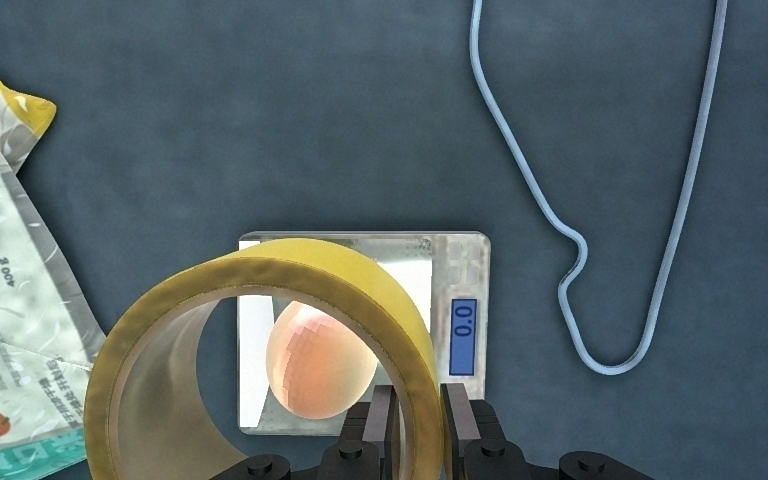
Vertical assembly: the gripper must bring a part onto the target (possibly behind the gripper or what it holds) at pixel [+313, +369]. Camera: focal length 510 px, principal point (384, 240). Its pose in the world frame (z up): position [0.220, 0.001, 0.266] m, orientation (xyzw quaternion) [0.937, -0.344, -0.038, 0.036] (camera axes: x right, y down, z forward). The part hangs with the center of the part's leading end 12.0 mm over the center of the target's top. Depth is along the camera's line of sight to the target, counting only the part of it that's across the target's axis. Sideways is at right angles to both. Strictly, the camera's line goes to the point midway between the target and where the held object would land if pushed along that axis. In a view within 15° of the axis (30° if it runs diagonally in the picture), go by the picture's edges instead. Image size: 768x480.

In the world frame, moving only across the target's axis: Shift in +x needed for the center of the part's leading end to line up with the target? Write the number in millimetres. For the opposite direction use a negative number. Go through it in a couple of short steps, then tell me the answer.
Move right ≈ 4.1 mm, along [0.35, -0.94, 0.00]
Move away from the camera ≈ 1.4 mm, along [-0.94, -0.35, 0.00]
x: 4.1 × 0.35 + 1.4 × -0.94 = 0.1 mm
Answer: +0.1
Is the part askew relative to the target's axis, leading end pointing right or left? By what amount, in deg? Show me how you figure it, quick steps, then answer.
Leading end at (300, 371)
50 mm back along its center line: (261, 435)
If it were straight, that would be at (263, 433)
The difference has a component of 0.9 px left
At about 3.55 px/mm, that's 0.9 / 3.55 = 0.3 mm
Its rear end leans asin(0.3 / 50) = 0° that way
Answer: 0 deg
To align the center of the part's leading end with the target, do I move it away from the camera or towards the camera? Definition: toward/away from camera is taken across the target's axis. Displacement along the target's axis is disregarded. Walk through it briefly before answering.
Leading end at (300, 371), target at (313, 369)
Gap along the axis ≈ 12.0 mm
Pushed straight on, it lands at (306, 361)
Its miss has a component of 3.4 px towards the camera
Scale that way ≈ 2.4 px/mm
Offset = 3.4 / 2.4 = 1.4 mm
Answer: Away
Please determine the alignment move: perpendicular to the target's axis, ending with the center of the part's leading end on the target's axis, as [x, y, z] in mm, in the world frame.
[0.1, -4.3, 0.0]
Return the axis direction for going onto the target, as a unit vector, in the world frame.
[0.00, 0.00, -1.00]
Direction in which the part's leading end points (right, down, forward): [0.06, -0.10, 0.99]
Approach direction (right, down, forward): [0.05, -0.09, 0.99]
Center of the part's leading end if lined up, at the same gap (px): (308, 380)
